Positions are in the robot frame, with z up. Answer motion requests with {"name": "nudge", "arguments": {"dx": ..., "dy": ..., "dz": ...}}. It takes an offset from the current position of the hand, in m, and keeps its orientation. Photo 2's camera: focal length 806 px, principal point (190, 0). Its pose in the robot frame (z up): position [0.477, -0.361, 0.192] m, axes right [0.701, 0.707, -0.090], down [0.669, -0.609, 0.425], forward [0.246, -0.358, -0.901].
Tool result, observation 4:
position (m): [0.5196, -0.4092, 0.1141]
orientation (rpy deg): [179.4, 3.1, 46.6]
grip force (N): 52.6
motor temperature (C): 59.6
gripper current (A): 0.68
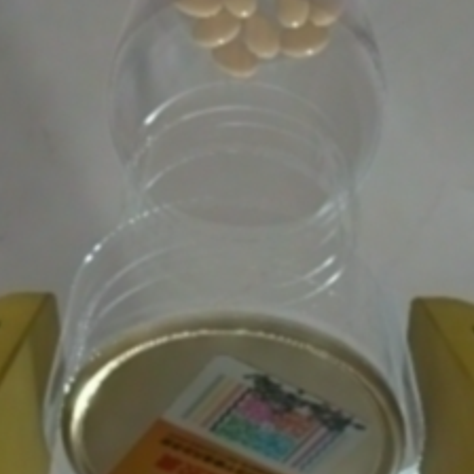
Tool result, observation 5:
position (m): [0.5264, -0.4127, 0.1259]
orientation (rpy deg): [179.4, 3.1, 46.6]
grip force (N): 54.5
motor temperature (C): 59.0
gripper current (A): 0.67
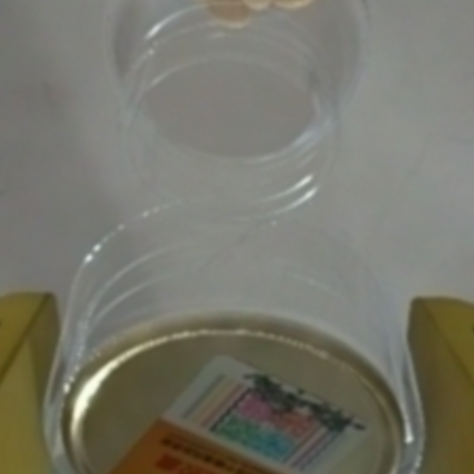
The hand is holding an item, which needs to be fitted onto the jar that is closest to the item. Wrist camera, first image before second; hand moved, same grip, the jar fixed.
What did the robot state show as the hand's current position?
[0.5264, -0.4127, 0.1259]
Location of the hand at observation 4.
[0.5196, -0.4092, 0.1141]
